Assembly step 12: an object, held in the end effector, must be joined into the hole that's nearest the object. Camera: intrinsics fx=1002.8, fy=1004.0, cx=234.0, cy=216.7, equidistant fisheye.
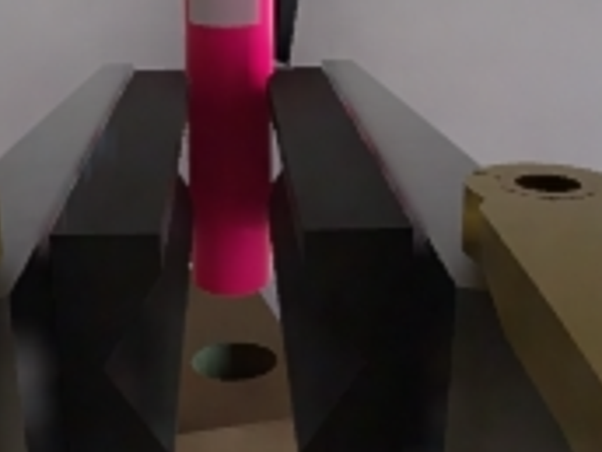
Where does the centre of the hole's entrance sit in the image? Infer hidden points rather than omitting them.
(234, 360)

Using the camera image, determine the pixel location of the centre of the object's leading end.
(231, 276)

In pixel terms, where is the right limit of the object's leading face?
(271, 275)

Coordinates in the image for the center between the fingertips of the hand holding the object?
(229, 145)

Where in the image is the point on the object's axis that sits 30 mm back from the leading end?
(228, 68)

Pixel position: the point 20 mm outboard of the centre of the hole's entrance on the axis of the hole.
(230, 231)

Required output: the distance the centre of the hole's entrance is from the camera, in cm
14.7 cm

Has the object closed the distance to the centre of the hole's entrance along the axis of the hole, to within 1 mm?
no

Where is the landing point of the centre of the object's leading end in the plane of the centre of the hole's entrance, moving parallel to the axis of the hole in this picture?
(234, 365)

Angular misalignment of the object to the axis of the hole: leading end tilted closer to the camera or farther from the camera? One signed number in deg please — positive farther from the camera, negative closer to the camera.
6

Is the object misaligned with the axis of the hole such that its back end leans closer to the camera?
yes

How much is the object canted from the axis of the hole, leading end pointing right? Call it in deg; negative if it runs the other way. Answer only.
-1

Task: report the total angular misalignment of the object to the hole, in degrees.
7°
